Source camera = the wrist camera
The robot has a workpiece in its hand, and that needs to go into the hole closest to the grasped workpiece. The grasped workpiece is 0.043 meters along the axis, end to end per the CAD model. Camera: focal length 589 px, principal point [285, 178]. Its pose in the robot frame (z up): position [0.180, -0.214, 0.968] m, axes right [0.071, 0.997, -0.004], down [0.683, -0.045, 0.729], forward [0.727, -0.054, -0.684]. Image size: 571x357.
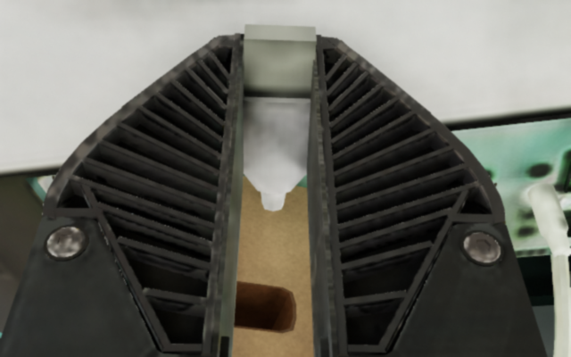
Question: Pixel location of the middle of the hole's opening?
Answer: [254, 305]
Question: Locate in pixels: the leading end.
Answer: [272, 202]
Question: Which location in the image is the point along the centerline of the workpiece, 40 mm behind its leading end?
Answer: [279, 47]
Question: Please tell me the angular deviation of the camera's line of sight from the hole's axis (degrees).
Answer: 33°
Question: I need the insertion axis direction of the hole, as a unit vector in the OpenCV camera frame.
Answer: [-0.25, 0.66, 0.71]
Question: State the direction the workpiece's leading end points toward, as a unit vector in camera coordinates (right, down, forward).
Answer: [-0.04, 0.69, 0.72]
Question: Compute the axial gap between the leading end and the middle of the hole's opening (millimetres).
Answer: 24.0 mm
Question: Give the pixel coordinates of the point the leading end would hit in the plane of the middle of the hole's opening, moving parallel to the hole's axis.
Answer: [250, 263]
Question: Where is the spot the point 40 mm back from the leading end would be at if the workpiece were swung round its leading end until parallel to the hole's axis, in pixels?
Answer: [327, 56]
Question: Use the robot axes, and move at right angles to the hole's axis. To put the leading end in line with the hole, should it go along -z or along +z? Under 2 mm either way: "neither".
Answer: +z
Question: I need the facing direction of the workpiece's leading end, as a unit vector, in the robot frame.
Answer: [0.99, -0.11, 0.01]
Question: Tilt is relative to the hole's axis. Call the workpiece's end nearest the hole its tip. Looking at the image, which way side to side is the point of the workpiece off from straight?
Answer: Right
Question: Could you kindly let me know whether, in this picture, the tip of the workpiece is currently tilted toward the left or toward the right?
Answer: The tip is tilted toward the right.
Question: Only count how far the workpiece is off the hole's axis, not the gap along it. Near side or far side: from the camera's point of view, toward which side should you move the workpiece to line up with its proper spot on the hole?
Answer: Near side
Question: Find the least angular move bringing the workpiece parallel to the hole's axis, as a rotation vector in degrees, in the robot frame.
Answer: [0, 1, -12]
